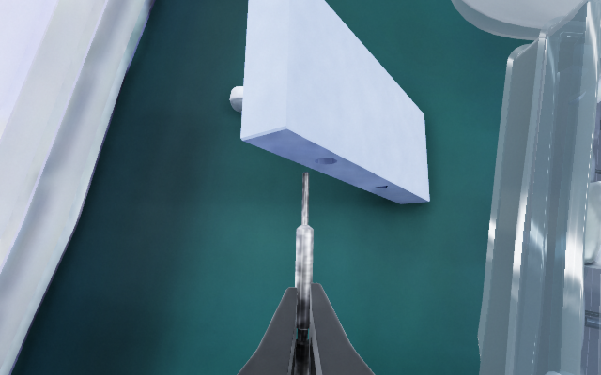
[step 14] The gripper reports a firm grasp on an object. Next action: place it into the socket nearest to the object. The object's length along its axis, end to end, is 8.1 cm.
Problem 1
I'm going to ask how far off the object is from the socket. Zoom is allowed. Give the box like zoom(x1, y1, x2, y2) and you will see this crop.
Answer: zoom(240, 140, 360, 260)
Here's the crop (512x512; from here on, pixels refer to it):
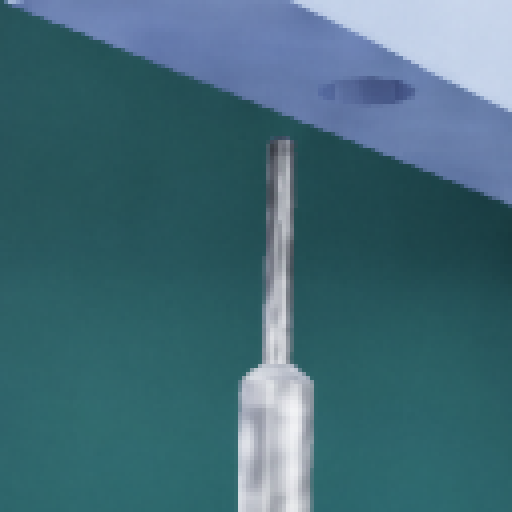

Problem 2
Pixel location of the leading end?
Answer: (282, 137)

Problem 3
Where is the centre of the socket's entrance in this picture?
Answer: (367, 91)

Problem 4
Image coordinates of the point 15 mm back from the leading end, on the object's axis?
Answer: (278, 327)

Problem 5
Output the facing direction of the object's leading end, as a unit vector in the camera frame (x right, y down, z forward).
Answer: [0.02, -1.00, 0.08]

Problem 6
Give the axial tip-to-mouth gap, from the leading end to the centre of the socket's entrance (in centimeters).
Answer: 0.32

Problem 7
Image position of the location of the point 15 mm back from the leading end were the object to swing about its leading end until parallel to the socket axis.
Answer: (279, 326)

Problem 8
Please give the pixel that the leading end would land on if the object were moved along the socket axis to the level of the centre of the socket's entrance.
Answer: (282, 98)

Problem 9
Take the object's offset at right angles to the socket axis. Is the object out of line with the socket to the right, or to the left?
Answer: left

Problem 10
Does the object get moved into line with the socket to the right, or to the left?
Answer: right

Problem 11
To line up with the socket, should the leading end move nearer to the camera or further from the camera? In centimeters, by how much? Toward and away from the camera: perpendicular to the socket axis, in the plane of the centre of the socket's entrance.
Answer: 0.20 cm nearer

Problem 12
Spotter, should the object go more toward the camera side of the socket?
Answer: Yes

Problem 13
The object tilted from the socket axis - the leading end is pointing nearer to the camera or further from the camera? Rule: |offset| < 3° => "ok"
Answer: nearer
